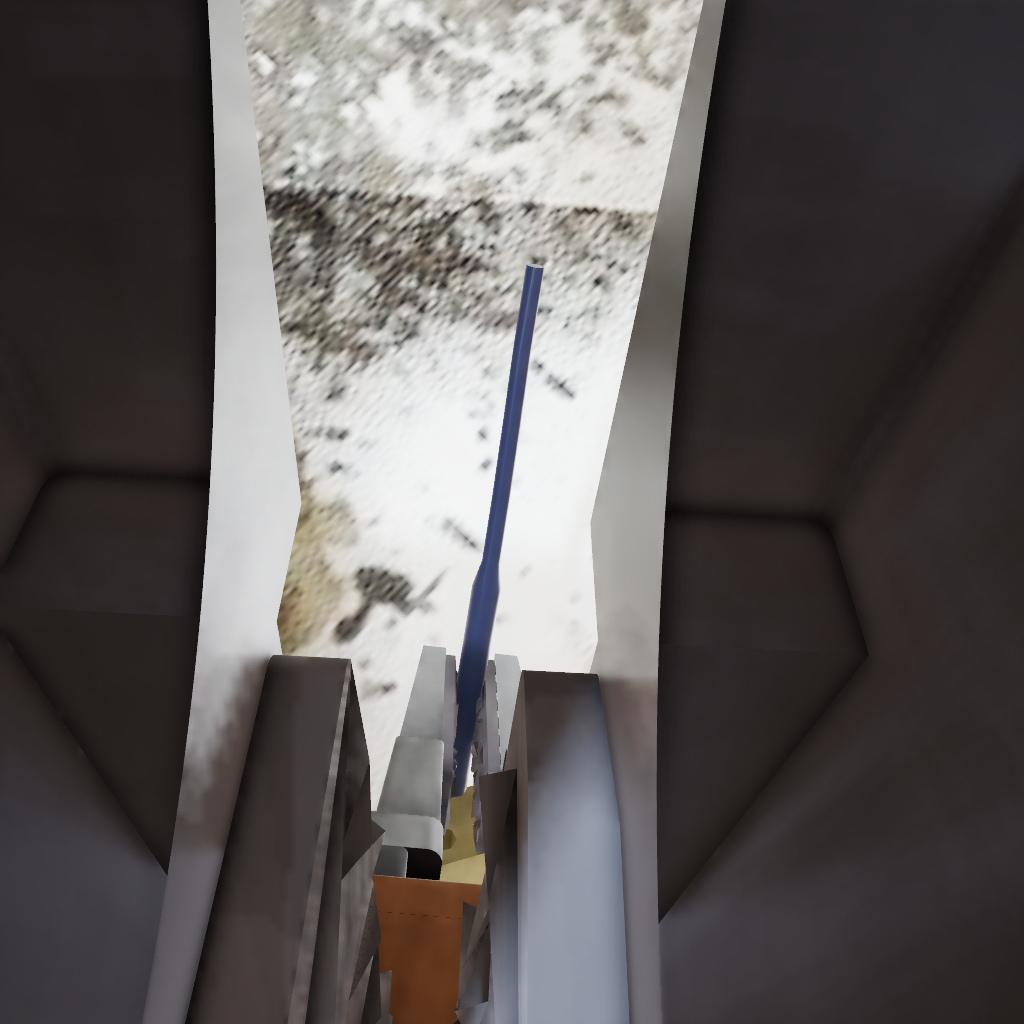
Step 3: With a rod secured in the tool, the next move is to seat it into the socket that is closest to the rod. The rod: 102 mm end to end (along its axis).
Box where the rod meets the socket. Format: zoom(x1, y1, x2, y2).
zoom(310, 630, 570, 890)
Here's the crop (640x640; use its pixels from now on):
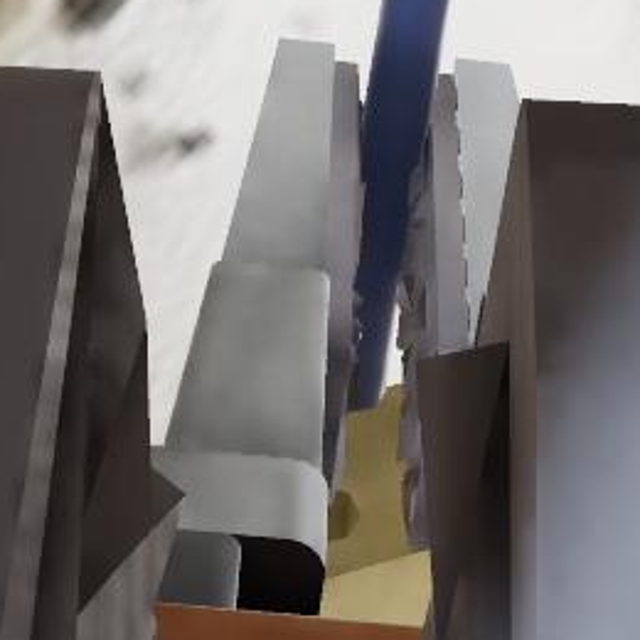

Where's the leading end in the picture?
[352, 389]

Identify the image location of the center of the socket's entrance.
[319, 514]

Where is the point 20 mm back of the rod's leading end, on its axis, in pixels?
[384, 186]

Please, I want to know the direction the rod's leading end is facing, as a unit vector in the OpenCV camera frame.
[-0.15, 0.89, 0.42]

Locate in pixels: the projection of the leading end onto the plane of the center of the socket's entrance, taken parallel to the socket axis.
[348, 478]

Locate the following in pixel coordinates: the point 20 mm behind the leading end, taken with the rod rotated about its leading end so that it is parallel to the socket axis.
[361, 186]

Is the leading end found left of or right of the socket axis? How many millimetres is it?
Right, 2 mm

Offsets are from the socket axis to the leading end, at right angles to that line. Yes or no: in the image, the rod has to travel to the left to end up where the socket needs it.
Yes

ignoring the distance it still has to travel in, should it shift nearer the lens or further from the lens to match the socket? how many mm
nearer the lens, 4 mm

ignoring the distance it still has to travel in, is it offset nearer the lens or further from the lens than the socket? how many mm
further from the lens, 4 mm
